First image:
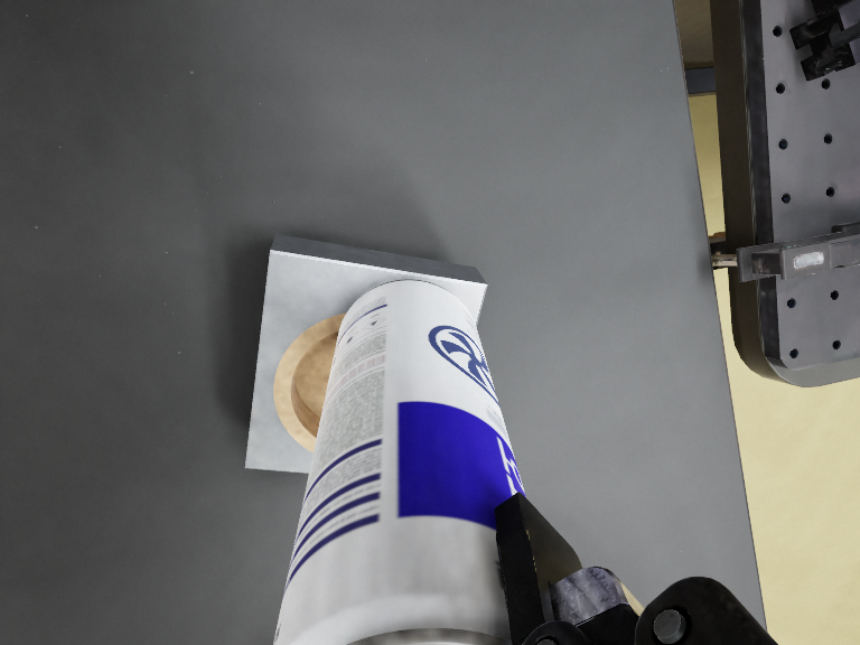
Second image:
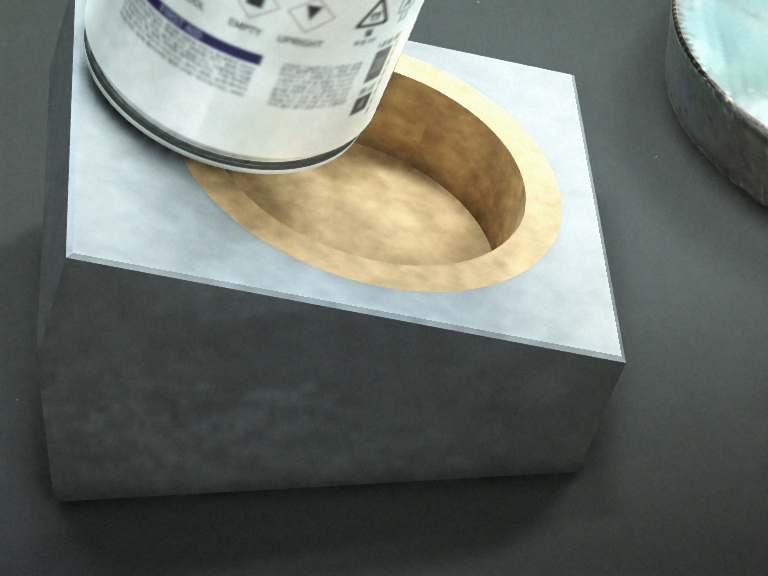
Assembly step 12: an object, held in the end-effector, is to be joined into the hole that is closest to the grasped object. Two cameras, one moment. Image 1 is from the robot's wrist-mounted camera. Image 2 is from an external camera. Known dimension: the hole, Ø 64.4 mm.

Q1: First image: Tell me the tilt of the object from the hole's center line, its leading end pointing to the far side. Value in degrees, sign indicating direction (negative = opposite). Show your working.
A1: Leading end at (408, 340)
50 mm back along its center line: (410, 401)
If it were straight, that would be at (423, 398)
The difference has a component of 0.9 px to the far side
At about 2.39 px/mm, that's 0.9 / 2.39 = 0.4 mm
Its back end leans asin(0.4 / 50) = 0° that way
=> 0
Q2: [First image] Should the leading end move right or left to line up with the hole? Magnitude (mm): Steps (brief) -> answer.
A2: Leading end at (408, 340), hole at (363, 392)
Gap along the axis ≈ 3.1 mm
Pushed straight in, it lands at (407, 337)
Its miss has a component of 52.2 px right
Scale that way ≈ 2.24 px/mm
Offset = 52.2 / 2.24 = 23.3 mm
=> 23.3 mm left
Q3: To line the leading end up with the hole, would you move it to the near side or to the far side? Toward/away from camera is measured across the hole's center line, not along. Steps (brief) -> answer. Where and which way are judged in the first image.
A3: The first image: leading end at (408, 340), hole at (363, 392)
The second image: leading end at (225, 71), hole at (369, 157)
Let g be the gap along the axis, d the offset away from the first image's camera, and s the offset to the right in the first image
s ≈ 23.3 mm
In the first image it looks -20.6 mm out along the axis: 0.5 g + 0.86 d - 0.07 s = -20.6
In the second image it looks 6.3 mm out along the axis: 0.82 g + 0.31 d + 0.48 s = 6.3
Solving: g = 3.1 mm, d = -23.8 mm
=> far side
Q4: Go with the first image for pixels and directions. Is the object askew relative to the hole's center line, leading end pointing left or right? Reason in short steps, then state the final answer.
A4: Leading end at (408, 340)
50 mm back along its center line: (410, 401)
If it were straight, that would be at (423, 398)
The difference has a component of 12.9 px left
At about 2.78 px/mm, that's 12.9 / 2.78 = 4.6 mm
Its back end leans asin(4.6 / 50) = 5° that way, so its leading end points right
=> right
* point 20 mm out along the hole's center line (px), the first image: (365, 415)
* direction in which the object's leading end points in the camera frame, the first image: [-0.05, -0.41, 0.91]
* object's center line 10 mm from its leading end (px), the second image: (240, 34)
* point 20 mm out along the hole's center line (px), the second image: (398, 77)
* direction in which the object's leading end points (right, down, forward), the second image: [-0.32, 0.68, 0.65]
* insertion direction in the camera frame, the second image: [-0.28, 0.75, 0.60]
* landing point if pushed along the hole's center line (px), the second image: (221, 84)
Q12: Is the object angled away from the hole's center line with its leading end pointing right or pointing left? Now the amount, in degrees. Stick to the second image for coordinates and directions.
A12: 3° left
